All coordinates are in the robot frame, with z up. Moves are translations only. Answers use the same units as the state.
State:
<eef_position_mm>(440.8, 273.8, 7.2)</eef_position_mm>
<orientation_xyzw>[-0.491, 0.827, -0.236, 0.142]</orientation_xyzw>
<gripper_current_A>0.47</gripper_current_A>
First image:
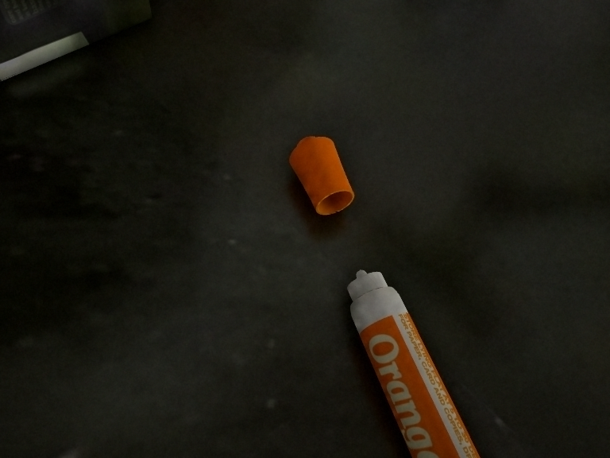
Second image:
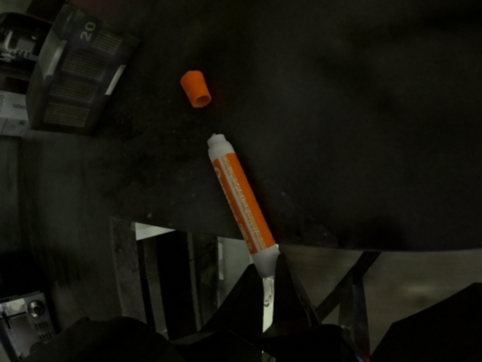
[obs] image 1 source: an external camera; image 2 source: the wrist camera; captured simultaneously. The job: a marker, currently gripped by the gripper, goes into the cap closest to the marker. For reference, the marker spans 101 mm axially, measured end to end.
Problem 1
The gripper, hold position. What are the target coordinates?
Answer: (440.8, 273.8, 7.2)
